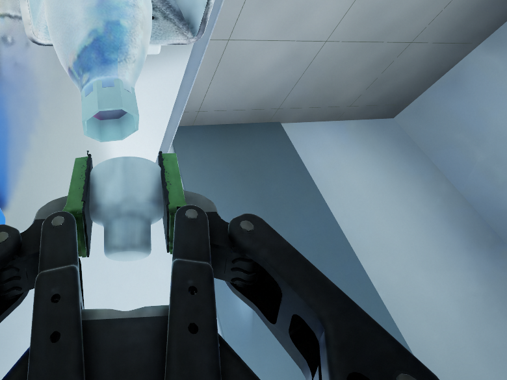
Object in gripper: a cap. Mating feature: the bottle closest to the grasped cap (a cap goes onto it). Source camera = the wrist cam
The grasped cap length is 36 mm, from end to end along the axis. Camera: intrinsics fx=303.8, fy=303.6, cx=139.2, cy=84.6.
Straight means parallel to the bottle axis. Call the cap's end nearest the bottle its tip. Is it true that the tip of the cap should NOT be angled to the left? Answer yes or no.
no

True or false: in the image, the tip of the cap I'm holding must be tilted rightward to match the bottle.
False

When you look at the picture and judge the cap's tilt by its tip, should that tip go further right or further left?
The tip should go further left.

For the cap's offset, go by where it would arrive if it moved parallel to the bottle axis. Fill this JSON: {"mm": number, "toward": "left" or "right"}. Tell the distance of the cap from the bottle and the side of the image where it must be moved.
{"mm": 4.7, "toward": "left"}

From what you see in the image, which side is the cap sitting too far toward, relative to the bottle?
The right

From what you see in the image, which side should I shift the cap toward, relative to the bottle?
The left

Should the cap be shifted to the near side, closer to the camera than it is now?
Yes

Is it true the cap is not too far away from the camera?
No

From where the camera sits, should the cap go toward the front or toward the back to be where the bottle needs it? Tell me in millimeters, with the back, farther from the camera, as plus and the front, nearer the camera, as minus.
-13.6 mm
